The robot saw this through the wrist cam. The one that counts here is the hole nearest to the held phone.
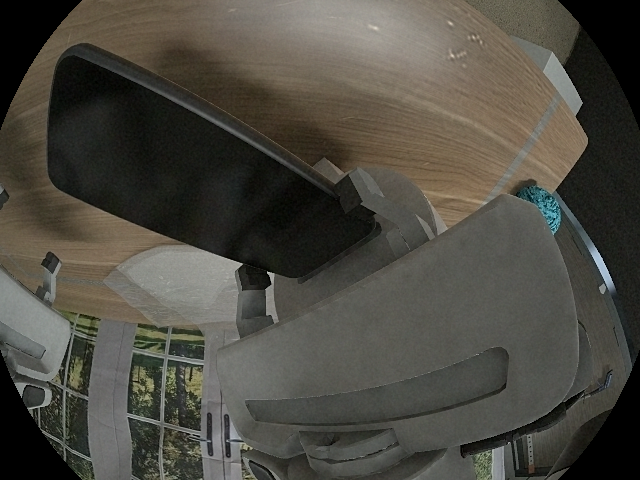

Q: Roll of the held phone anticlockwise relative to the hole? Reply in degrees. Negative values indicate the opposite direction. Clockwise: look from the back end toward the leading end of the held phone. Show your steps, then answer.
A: Across its leading end, its midline runs from (303, 273) to (373, 227)
Matched to the hole, that would run from (303, 273) to (373, 227)
So it's rolled about 0°
Answer: 0
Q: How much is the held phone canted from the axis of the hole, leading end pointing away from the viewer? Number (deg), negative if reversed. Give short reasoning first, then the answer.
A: If it were straight, the held phone would be seen about 46° from end-on
It's seen about 45° from end-on
Its back end leans 46 - 45 = 1° toward the viewer, so its leading end points away from the viewer
Answer: 1
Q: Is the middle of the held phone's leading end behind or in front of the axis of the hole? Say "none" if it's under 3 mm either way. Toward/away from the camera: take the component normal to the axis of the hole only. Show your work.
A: Leading end at (335, 252), hole at (334, 256)
Gap along the axis ≈ 2.8 mm
Pushed straight in, it lands at (338, 253)
Its miss has a component of 2.4 px toward the viewer
Scale that way ≈ 1.04 px/mm
Offset = 2.4 / 1.04 = 2.3 mm
Answer: none
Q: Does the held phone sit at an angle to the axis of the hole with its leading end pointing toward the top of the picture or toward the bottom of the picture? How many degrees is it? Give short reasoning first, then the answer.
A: Leading end at (335, 252)
50 mm back along its center line: (273, 224)
If it were straight, that would be at (273, 223)
The difference has a component of 1.1 px toward the bottom of the picture
At about 1.9 px/mm, that's 1.1 / 1.9 = 0.6 mm
Its back end leans asin(0.6 / 50) = 1° that way, so its leading end points toward the top of the picture
Answer: up, 1 deg
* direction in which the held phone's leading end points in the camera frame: [0.69, 0.33, 0.64]
